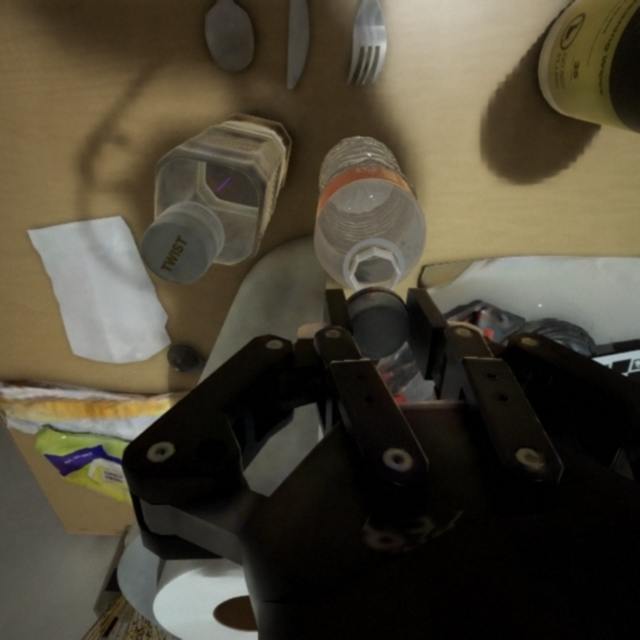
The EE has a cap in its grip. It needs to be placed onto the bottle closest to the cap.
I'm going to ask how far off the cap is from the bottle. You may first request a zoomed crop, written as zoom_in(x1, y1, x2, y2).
zoom_in(250, 200, 430, 380)
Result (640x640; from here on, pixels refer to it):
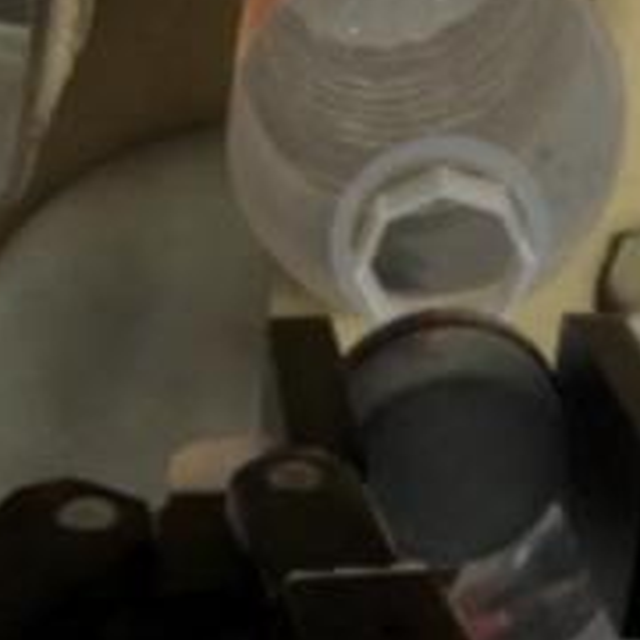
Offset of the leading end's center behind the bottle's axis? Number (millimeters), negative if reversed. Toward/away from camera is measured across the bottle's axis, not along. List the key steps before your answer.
Leading end at [438, 425], bottle at [444, 270]
Gap along the axis ≈ 34.9 mm
Pushed straight on, it lands at [418, 289]
Its miss has a component of 14.0 px away from the viewer
Scale that way ≈ 6.47 px/mm
Offset = 14.0 / 6.47 = 2.2 mm
Answer: 2.2
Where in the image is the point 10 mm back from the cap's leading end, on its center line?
[452, 466]
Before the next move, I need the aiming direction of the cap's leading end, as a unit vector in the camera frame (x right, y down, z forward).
[-0.05, -0.46, 0.88]
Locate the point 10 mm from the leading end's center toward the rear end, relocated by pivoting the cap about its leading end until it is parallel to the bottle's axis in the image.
[444, 473]
